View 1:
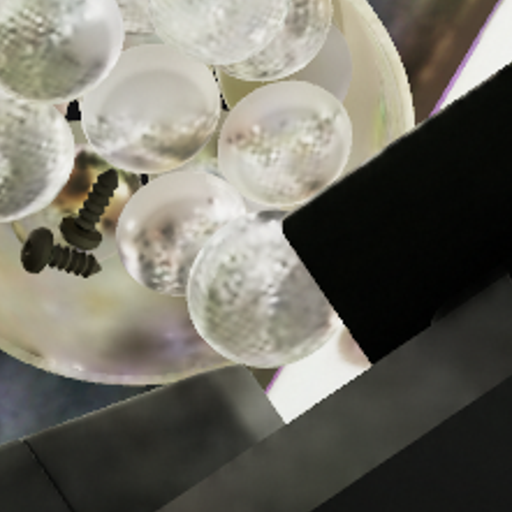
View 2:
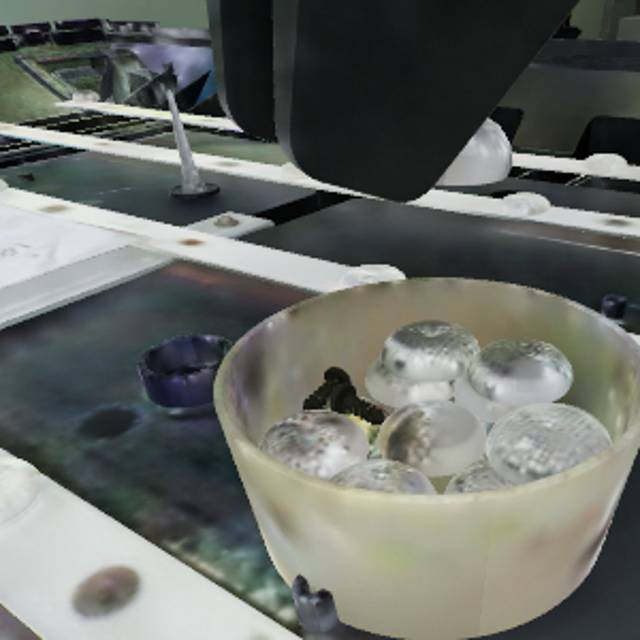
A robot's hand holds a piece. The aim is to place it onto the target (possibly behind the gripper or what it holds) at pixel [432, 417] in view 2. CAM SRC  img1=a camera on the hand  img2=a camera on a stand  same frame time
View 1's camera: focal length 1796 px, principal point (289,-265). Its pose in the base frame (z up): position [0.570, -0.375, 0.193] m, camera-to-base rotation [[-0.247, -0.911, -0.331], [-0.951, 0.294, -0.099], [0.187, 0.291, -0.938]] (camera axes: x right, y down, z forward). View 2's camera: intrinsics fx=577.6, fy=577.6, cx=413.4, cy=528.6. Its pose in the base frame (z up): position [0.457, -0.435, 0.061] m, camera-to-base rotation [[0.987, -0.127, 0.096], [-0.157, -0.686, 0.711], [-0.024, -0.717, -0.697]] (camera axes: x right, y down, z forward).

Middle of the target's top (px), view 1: (155,124)
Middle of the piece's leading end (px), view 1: (269,283)
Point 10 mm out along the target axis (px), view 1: (166,171)
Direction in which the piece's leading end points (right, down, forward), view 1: [-0.14, -0.20, 0.97]
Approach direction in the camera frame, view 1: [-0.19, -0.29, 0.94]
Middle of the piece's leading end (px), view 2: (425,165)
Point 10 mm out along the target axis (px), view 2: (432,350)
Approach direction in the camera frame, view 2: [0.02, 0.72, 0.70]
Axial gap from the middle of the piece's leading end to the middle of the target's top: 31.7 mm
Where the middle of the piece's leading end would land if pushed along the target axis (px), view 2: (427,448)
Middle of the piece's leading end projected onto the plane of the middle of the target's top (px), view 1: (218,118)

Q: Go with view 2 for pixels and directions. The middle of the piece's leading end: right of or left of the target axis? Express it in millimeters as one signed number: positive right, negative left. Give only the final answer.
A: -0.6

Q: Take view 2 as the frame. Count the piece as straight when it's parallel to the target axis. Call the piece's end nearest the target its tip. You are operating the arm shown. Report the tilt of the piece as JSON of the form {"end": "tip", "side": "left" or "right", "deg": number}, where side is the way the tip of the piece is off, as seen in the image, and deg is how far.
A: {"end": "tip", "side": "left", "deg": 5}

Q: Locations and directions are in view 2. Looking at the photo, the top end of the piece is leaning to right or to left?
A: right

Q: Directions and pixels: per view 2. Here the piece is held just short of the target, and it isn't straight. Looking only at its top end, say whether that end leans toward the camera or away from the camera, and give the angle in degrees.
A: Away from the camera, 2°

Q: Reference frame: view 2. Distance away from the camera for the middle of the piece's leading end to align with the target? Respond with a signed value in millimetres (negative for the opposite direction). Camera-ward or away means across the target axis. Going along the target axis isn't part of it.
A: 7.1

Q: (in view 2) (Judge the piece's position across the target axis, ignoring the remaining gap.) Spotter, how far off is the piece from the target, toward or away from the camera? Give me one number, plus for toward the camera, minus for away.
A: +7.1 mm

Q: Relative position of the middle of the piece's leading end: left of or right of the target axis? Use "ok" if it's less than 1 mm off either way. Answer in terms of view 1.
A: Right

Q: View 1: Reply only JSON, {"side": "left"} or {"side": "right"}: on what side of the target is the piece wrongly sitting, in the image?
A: {"side": "right"}

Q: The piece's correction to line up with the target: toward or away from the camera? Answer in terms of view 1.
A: Toward

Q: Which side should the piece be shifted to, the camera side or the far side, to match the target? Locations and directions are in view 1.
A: The camera side, 1.6 mm.
